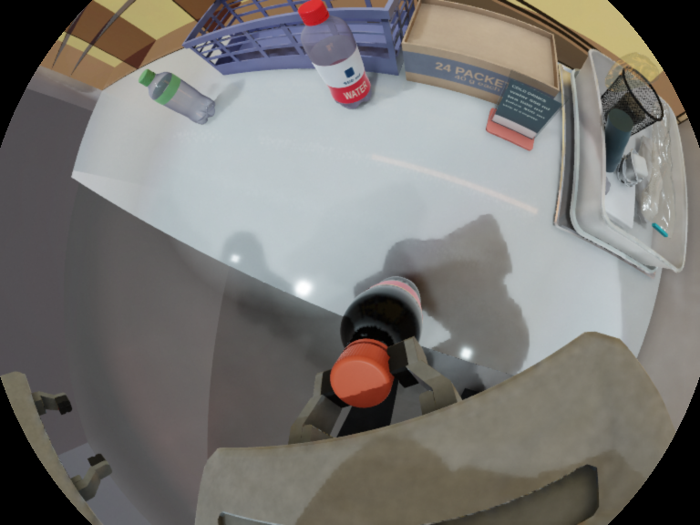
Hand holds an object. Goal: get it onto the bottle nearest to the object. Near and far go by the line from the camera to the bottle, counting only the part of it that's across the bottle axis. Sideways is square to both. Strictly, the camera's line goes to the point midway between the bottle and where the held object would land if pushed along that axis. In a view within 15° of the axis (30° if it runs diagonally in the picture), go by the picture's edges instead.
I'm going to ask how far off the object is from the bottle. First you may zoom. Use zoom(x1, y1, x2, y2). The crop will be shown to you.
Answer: zoom(330, 310, 430, 410)
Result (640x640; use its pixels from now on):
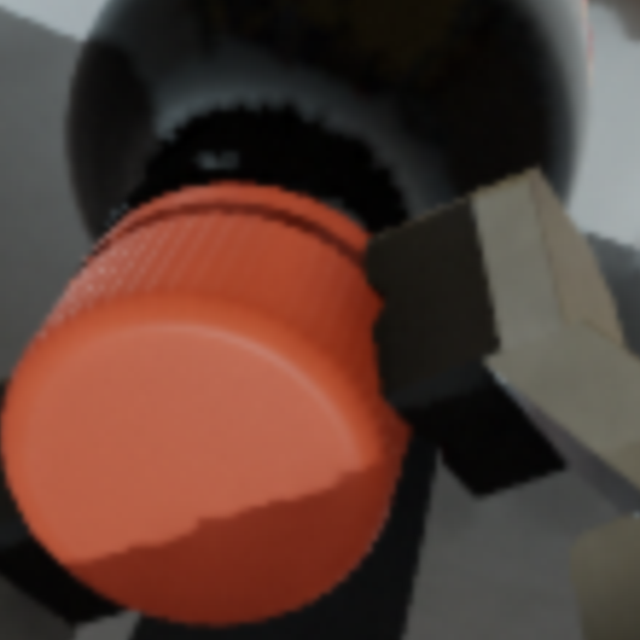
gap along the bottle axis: 1.8 mm
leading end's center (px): (245, 348)
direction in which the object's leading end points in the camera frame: [0.27, -0.07, 0.96]

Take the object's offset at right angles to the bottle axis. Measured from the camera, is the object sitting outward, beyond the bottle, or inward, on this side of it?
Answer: Outward

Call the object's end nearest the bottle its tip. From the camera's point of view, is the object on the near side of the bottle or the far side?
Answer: The far side.
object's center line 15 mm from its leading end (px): (205, 434)
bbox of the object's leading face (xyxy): [72, 181, 427, 500]

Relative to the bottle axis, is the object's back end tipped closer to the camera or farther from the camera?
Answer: farther

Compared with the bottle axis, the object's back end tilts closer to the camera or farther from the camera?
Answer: farther
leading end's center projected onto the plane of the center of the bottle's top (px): (249, 340)
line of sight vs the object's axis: 29°
